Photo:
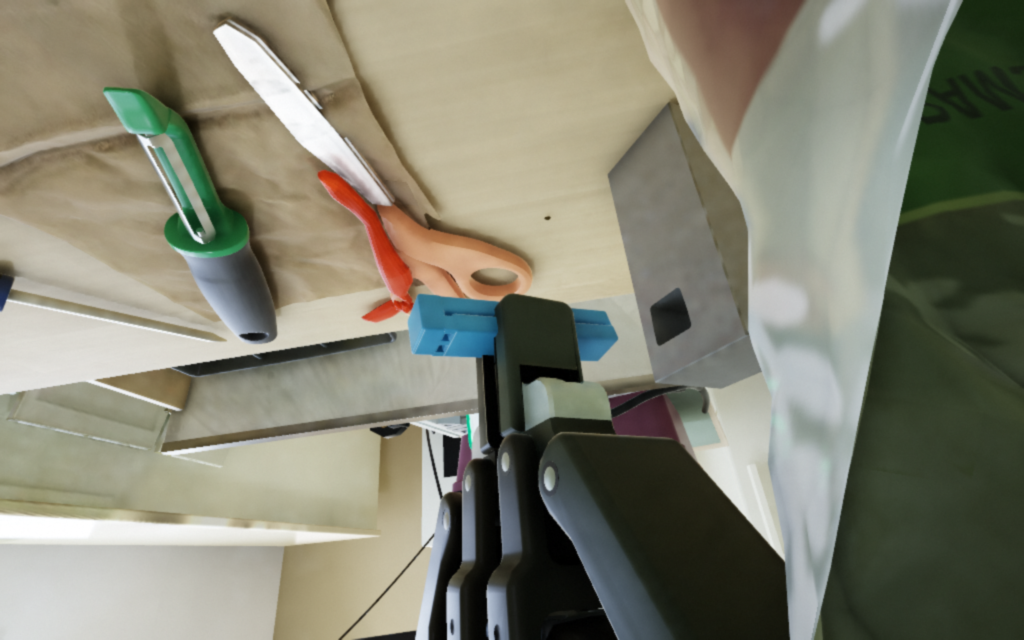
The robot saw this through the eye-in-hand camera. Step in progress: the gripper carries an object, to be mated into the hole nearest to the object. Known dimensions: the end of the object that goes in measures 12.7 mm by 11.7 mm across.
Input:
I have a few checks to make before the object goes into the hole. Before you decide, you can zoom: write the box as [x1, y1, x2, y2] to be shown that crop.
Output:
[500, 210, 810, 520]
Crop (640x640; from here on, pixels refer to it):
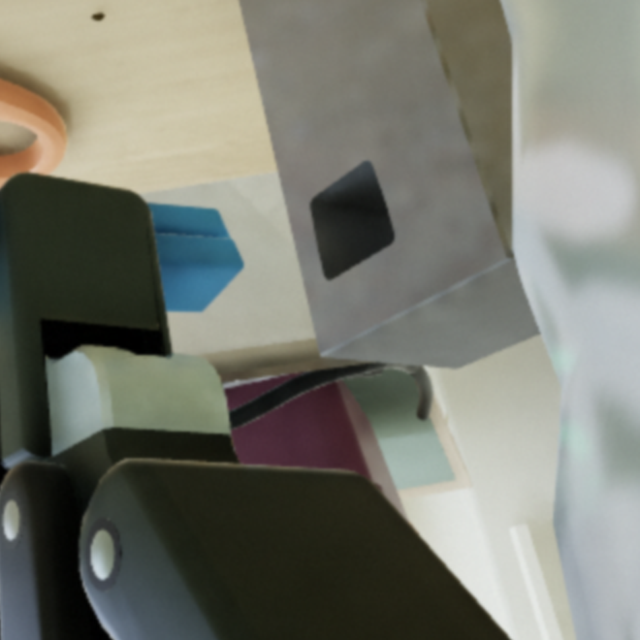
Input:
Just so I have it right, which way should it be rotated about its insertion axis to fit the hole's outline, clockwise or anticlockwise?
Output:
Clockwise
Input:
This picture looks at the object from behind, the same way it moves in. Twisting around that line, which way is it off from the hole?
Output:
Counterclockwise.
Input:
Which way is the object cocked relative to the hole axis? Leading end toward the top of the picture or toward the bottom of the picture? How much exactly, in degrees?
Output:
Up, 4°
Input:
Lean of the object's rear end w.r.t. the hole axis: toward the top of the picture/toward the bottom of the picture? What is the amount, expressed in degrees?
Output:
Down, 4°
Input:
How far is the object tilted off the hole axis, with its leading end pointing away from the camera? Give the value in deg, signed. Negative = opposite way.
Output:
3
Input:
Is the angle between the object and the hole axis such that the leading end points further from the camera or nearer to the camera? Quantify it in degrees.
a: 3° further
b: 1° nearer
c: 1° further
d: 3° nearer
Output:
a
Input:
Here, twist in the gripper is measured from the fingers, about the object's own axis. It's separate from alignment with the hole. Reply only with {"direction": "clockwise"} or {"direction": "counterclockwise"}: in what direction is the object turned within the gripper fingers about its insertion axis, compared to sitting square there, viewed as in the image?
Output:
{"direction": "counterclockwise"}
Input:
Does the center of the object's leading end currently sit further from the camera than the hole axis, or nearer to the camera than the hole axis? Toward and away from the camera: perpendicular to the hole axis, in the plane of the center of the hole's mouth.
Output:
Nearer
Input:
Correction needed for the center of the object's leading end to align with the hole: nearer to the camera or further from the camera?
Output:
Further
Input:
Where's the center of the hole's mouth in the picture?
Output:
(348, 220)
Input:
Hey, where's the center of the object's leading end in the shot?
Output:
(215, 260)
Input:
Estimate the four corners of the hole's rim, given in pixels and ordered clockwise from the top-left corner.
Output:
(306, 202), (372, 155), (396, 241), (325, 283)
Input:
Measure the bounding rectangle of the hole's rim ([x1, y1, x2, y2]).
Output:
[306, 155, 396, 283]
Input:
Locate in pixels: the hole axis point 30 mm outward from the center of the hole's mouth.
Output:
(201, 196)
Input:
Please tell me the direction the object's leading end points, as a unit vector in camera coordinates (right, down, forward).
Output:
[0.89, 0.06, 0.45]
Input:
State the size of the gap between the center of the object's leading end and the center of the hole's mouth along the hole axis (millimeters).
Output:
30.9 mm
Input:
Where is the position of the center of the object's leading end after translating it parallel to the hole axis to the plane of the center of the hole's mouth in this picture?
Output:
(371, 281)
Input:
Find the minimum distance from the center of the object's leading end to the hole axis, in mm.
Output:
12.1 mm
